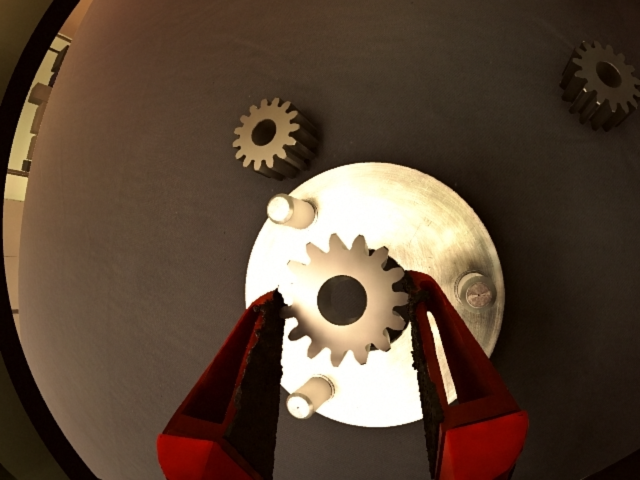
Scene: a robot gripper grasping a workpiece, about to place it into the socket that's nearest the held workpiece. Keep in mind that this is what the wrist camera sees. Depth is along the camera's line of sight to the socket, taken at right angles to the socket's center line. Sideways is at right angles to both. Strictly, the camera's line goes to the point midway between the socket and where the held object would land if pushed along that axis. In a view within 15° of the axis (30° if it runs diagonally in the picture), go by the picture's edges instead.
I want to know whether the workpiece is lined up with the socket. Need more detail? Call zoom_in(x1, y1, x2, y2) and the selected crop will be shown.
zoom_in(260, 180, 500, 420)
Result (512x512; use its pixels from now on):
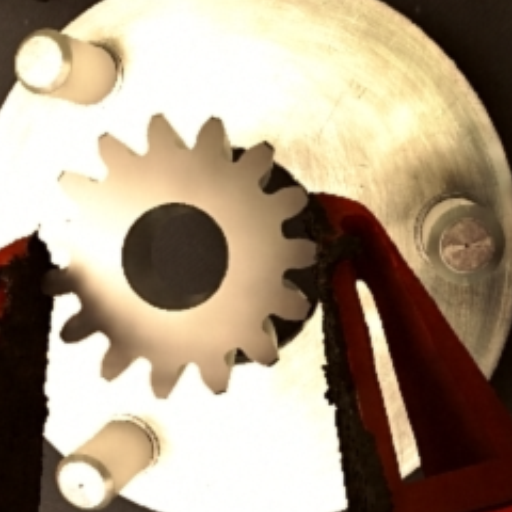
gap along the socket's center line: 31.4 mm

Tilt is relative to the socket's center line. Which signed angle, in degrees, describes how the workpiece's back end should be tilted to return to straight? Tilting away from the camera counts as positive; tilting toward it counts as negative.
+13°

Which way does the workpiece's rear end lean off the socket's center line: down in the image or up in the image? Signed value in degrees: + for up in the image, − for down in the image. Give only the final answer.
1

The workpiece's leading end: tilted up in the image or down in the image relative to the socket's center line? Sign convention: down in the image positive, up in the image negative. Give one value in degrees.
1
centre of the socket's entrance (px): (216, 257)
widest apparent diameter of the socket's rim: 220 px
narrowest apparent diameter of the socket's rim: 210 px
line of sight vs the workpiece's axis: 6°
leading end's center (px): (192, 253)
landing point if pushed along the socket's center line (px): (234, 237)

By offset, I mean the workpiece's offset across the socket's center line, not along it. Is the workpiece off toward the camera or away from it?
toward
